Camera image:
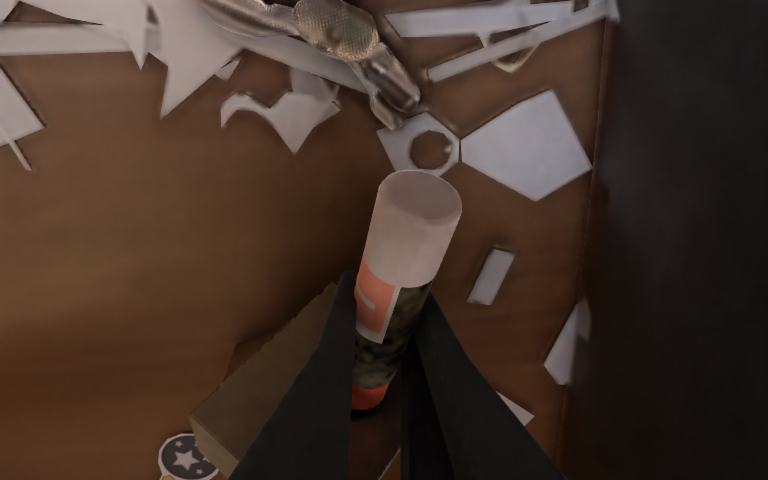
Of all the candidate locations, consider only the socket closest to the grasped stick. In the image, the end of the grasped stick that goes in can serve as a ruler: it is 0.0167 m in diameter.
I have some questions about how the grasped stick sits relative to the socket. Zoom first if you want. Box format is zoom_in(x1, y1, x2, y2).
zoom_in(250, 250, 480, 480)
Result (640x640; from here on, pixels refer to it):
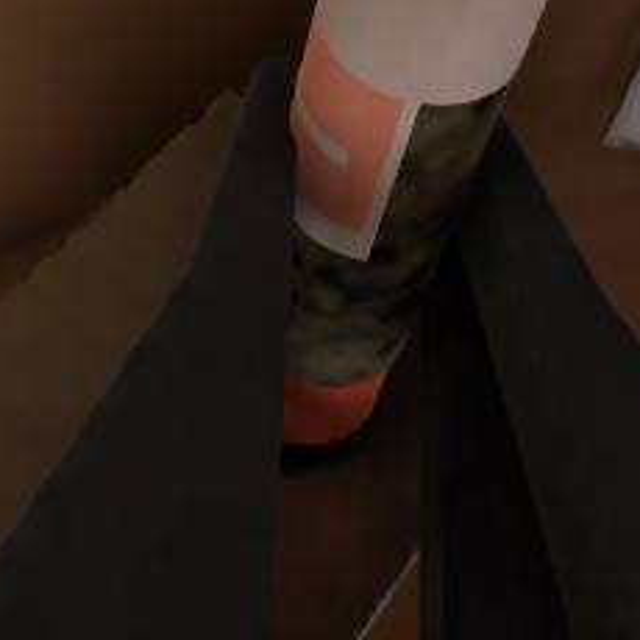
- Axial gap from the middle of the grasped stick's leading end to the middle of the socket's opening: 3.1 mm
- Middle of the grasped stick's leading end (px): (306, 380)
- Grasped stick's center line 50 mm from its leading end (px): (393, 110)
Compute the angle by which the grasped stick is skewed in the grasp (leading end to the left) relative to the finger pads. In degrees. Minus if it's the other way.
0
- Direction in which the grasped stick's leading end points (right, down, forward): [-0.19, 0.70, 0.69]
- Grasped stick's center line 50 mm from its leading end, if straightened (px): (389, 140)
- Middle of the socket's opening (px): (289, 384)
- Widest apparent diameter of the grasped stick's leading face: 144 px
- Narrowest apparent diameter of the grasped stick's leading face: 130 px
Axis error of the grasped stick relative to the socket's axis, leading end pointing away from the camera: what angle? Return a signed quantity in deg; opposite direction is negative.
-4
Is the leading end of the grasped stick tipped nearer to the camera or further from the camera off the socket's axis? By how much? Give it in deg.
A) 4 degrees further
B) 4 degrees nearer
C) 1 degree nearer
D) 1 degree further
B
